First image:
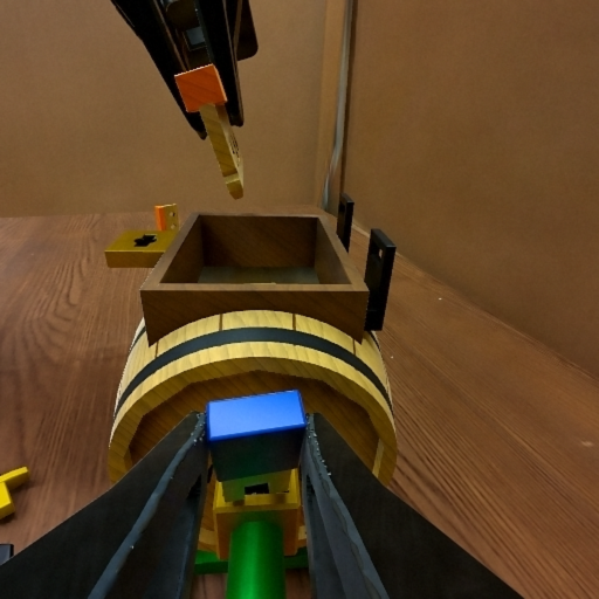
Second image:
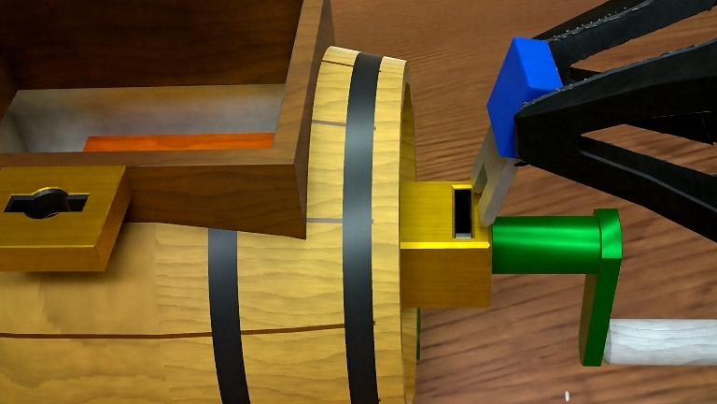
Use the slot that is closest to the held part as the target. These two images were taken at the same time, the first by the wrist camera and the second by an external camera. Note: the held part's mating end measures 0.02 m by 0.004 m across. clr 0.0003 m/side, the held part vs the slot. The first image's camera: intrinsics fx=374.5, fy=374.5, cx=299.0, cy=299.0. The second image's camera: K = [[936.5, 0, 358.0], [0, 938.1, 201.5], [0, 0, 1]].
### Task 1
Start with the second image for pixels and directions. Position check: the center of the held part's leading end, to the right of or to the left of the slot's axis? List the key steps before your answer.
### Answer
Lower end at (478, 204), slot at (463, 210)
Gap along the axis ≈ 2.4 mm
Pushed straight in, it lands at (478, 211)
Its miss has a component of 15.5 px to the right
Scale that way ≈ 3.47 px/mm
Offset = 15.5 / 3.47 = 4.5 mm
So: Right
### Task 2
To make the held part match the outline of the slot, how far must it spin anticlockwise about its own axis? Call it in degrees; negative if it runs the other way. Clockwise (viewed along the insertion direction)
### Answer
-7
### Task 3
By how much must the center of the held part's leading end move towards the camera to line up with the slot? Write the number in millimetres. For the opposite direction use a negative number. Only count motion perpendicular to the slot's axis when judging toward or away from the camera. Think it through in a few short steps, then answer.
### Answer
The second image: lower end at (478, 204), slot at (463, 210)
The first image: lower end at (256, 493), slot at (257, 485)
Let g be the gap along the axis, d the offset away from the second image's camera, and s the offset to the right in the second image
s ≈ 4.5 mm
In the second image it looks 1.7 mm out along the axis: 0.72 g + 0.69 d - 0.01 s = 1.7
In the first image it looks -0.3 mm across the axis (right is positive): 1.0 d - 0.04 s = -0.3
Solving: g = 2.5 mm, d = -0.1 mm
So: -0.1
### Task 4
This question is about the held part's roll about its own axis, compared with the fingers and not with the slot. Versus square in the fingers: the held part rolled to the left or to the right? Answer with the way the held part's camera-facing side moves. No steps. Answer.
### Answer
Right
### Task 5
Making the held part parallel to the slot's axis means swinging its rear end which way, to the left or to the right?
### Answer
Left
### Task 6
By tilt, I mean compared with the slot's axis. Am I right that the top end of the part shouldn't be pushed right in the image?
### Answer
Yes
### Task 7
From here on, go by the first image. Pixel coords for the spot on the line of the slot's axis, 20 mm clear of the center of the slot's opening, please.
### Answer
(257, 442)
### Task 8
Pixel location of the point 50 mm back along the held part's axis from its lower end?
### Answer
(256, 414)
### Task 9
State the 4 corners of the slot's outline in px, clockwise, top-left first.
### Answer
(225, 480), (288, 477), (289, 491), (224, 495)
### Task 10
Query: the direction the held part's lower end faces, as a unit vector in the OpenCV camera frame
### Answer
[-0.08, 0.72, 0.69]
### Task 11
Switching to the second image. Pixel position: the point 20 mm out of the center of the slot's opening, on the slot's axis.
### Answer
(462, 158)
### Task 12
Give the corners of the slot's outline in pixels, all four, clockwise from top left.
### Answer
(453, 186), (471, 185), (473, 236), (453, 236)
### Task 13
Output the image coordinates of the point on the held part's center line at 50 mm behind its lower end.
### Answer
(538, 64)
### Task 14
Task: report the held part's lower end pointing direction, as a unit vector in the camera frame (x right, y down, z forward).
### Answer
[-0.22, 0.71, 0.67]
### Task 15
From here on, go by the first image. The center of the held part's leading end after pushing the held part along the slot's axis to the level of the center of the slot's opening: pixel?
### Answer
(256, 498)
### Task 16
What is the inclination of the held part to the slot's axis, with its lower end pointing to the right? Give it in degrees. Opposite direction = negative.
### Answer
0
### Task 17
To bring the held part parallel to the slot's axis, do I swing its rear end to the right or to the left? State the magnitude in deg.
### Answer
0°
